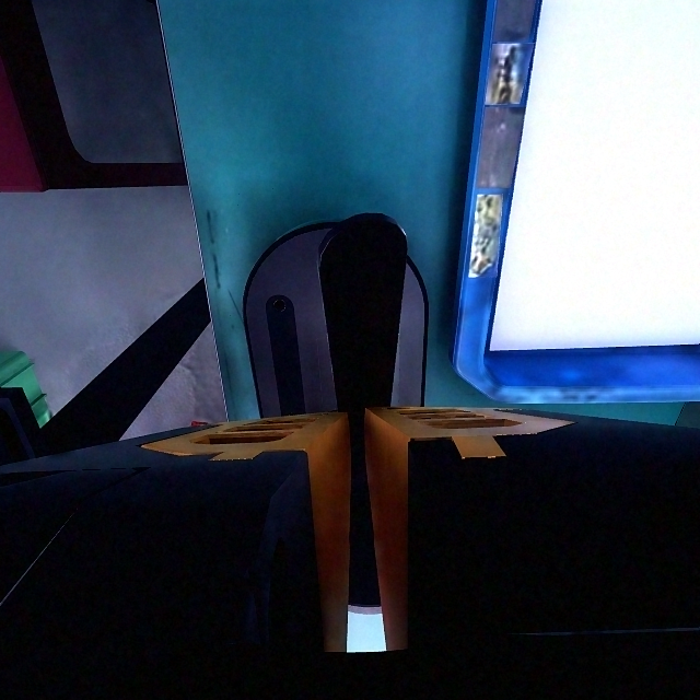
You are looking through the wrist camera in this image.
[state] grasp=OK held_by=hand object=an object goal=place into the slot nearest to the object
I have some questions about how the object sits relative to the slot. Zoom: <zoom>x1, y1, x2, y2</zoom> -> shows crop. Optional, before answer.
<zoom>300, 400, 440, 540</zoom>
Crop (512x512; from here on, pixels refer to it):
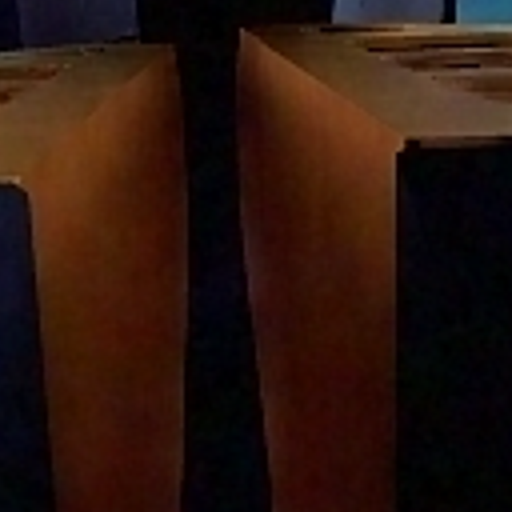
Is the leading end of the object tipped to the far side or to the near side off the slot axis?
far side
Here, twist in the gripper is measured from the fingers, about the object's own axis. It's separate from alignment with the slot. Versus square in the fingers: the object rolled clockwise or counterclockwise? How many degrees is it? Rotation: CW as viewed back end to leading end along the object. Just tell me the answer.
counterclockwise, 14 degrees
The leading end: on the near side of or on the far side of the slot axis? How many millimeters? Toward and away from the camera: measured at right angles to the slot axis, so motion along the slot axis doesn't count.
far side, 4.9 mm
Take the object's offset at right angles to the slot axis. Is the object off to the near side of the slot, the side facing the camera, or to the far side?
far
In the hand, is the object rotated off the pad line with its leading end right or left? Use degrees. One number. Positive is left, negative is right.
0
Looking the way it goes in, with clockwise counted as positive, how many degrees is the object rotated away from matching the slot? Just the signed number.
-14
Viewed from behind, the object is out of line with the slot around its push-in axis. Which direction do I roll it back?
Clockwise
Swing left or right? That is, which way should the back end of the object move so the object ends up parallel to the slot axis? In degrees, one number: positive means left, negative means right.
0
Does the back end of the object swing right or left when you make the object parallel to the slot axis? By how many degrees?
0 degrees
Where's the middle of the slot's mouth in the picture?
(246, 393)
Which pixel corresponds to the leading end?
(240, 306)
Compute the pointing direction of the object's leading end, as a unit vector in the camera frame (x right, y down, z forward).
[0.03, 0.56, 0.83]
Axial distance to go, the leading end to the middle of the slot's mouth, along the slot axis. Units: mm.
11.1 mm
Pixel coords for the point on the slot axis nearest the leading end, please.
(245, 356)
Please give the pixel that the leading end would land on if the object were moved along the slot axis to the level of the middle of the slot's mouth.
(241, 345)
